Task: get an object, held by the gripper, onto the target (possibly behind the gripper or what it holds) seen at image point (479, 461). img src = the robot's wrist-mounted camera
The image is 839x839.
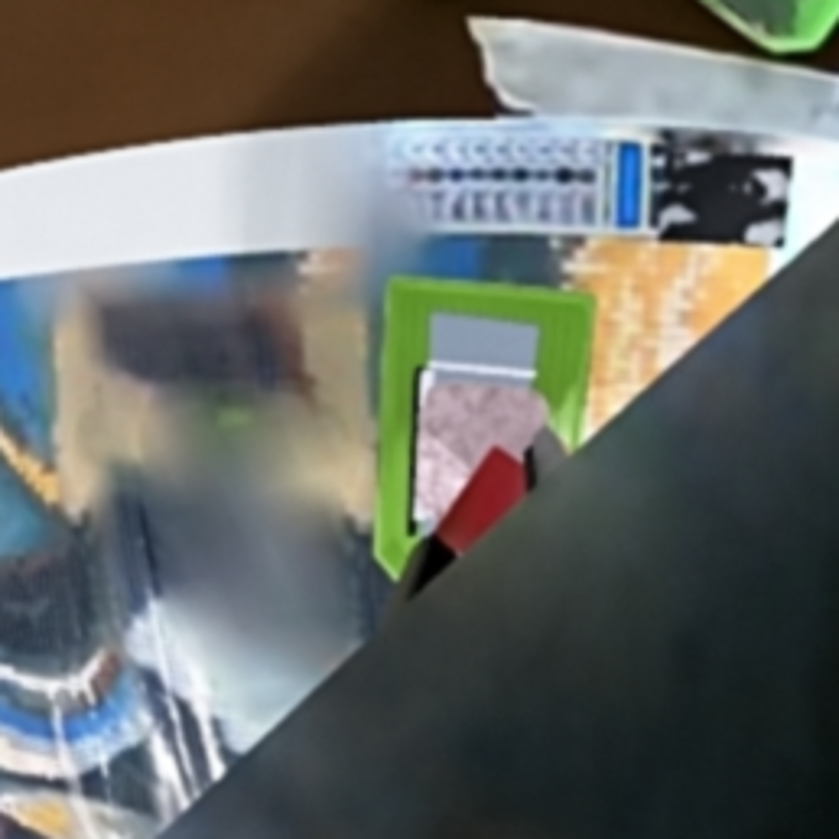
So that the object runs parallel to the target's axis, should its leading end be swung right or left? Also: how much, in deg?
Right, 3°

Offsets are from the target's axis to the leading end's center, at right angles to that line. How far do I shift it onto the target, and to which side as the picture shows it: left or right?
9.8 mm to the left

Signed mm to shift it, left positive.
9.8 mm

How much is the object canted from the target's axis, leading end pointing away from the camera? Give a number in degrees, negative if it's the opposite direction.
6
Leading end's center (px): [511, 521]
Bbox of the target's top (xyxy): [417, 389, 545, 529]
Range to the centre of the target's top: 19.7 cm
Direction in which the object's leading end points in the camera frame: [-0.02, -0.34, 0.94]
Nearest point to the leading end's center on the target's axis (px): [461, 516]
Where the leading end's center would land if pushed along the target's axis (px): [520, 465]
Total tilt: 7°
